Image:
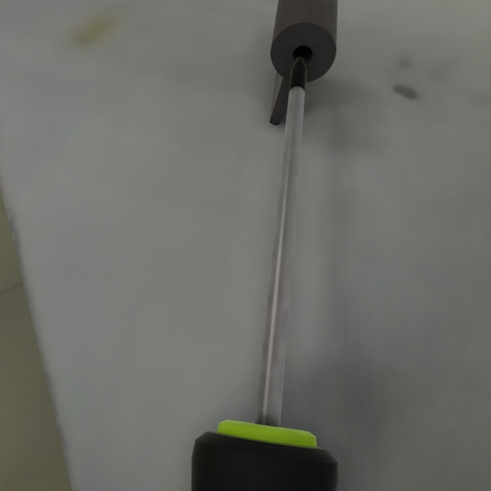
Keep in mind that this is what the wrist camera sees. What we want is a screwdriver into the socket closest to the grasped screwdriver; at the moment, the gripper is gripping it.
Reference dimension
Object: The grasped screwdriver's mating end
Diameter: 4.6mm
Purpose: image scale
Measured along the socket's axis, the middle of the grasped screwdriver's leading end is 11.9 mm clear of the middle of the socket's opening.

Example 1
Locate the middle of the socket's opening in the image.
(302, 55)
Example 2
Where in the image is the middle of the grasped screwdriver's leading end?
(300, 58)
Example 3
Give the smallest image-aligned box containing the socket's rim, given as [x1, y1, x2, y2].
[292, 45, 312, 64]
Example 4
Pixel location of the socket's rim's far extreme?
(301, 64)
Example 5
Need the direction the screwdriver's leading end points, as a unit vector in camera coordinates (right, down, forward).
[0.13, -0.89, 0.44]
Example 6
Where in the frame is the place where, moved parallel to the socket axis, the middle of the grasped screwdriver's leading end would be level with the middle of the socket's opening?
(302, 33)
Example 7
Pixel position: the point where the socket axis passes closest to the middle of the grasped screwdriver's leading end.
(300, 79)
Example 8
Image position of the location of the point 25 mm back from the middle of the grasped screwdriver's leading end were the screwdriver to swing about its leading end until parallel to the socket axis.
(294, 119)
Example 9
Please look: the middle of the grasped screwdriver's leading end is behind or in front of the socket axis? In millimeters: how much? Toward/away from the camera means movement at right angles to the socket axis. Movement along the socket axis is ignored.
7 mm in front
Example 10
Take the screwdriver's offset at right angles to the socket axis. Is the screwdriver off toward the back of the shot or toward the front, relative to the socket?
Toward the front
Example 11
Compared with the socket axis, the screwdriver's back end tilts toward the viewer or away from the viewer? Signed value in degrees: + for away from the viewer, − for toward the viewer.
-0.7
